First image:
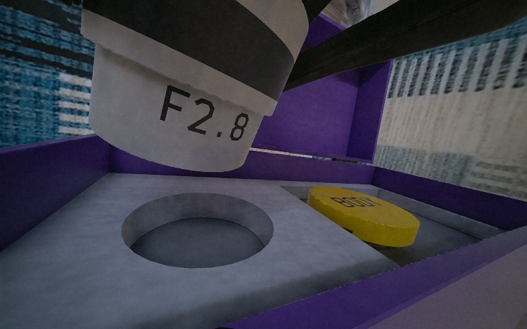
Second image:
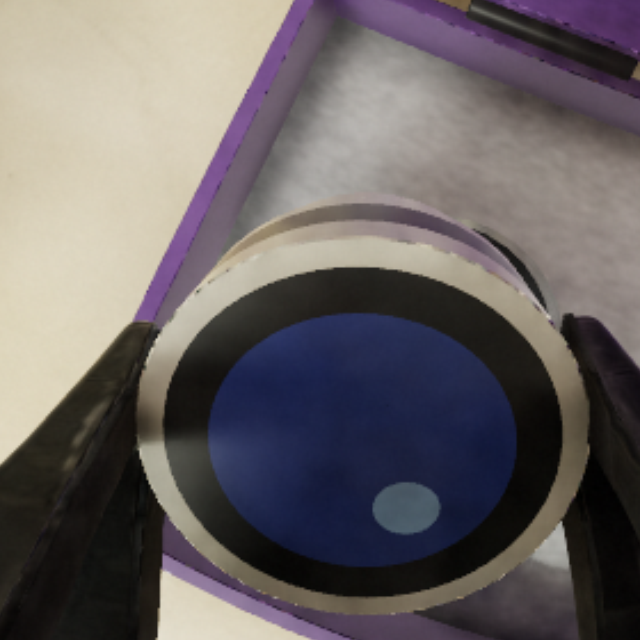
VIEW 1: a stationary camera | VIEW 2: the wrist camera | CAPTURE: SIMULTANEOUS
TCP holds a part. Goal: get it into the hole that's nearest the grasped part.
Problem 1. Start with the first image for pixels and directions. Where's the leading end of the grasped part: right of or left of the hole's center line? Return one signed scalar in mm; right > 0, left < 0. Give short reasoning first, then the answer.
Leading end at (181, 137), hole at (207, 217)
Gap along the axis ≈ 32.2 mm
Pushed straight in, it lands at (174, 218)
Its miss has a component of 32.9 px left
Scale that way ≈ 2.6 px/mm
Offset = 32.9 / 2.6 = 12.7 mm
=> -12.7
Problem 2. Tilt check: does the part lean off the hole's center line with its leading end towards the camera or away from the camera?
Away
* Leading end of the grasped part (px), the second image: (367, 327)
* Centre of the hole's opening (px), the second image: (430, 343)
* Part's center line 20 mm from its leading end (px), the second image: (365, 369)
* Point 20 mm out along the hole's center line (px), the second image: (432, 351)
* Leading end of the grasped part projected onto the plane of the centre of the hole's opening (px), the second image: (376, 319)
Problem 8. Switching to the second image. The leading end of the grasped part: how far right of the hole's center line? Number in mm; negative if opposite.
-11.5
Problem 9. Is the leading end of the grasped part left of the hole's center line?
Yes
